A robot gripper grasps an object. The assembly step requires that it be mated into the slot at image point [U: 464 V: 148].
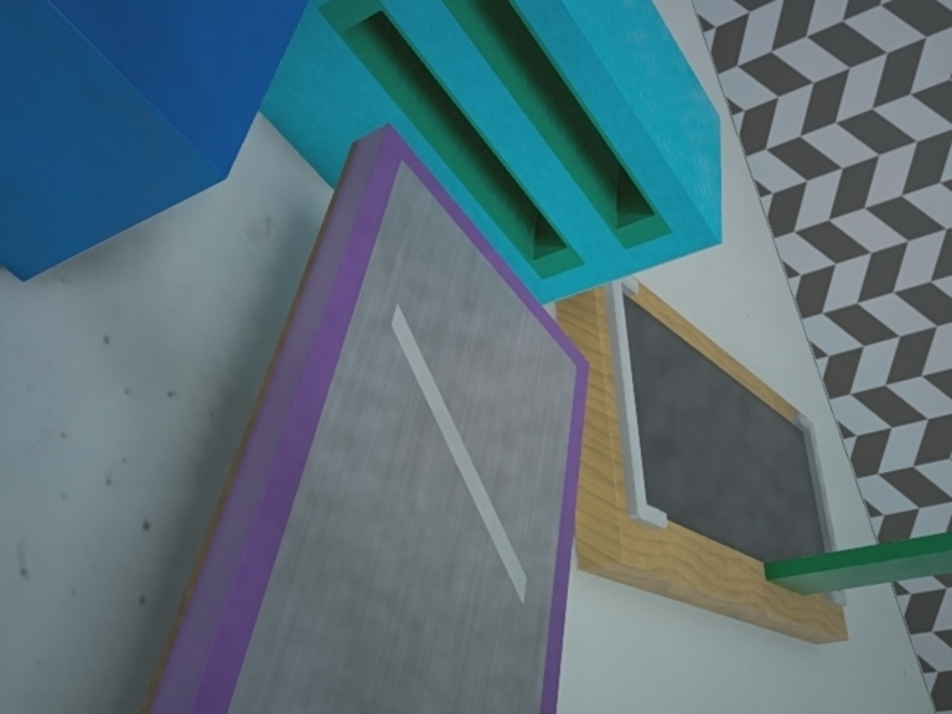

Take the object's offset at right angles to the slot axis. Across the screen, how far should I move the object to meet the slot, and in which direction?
8 mm to the left
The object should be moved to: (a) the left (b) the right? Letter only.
a
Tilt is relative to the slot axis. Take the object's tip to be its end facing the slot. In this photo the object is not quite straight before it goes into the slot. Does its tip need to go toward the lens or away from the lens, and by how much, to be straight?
Toward the lens, 3°
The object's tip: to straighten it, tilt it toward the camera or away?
Toward, by 3°.
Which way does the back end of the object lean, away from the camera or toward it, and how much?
Toward the camera, 3 degrees.
